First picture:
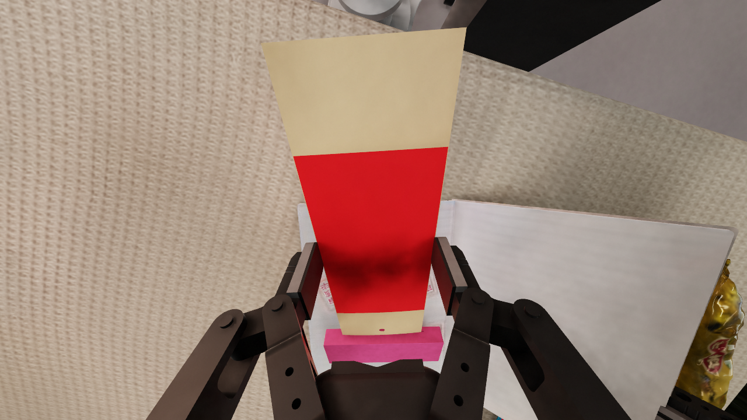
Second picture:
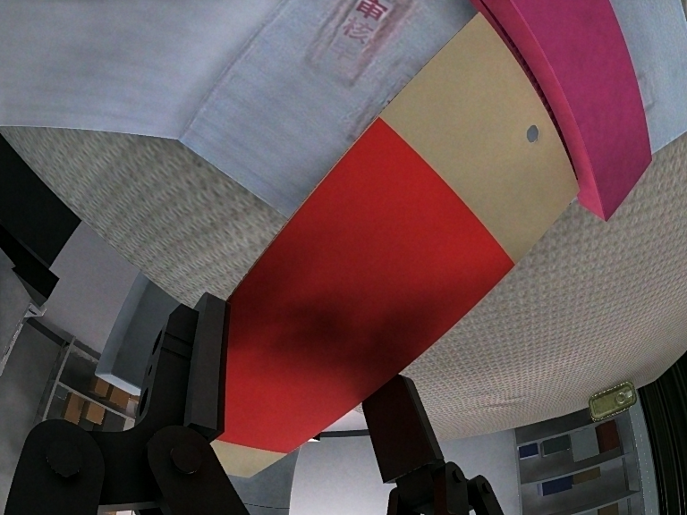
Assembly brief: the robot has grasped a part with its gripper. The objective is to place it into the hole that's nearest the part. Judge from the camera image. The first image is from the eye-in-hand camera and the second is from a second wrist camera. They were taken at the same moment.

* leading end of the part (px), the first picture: (381, 334)
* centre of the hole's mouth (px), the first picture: (384, 333)
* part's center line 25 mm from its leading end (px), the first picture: (380, 319)
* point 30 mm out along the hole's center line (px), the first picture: (384, 314)
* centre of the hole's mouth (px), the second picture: (545, 101)
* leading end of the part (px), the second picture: (548, 115)
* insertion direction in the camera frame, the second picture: [0.67, -0.69, -0.28]
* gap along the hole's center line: 2.7 mm
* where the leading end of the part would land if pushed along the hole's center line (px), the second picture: (553, 109)
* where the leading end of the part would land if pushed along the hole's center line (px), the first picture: (381, 335)

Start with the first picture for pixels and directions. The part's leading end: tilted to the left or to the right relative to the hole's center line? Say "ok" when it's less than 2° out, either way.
ok

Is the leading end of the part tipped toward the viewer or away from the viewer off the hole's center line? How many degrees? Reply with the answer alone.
away, 0.8°

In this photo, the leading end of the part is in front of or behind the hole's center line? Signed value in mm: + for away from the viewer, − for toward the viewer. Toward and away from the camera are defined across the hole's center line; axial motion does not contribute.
-2.0

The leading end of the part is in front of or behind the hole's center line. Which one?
in front

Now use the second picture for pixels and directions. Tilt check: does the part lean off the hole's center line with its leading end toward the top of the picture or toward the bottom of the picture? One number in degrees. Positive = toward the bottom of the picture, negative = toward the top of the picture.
-1.3
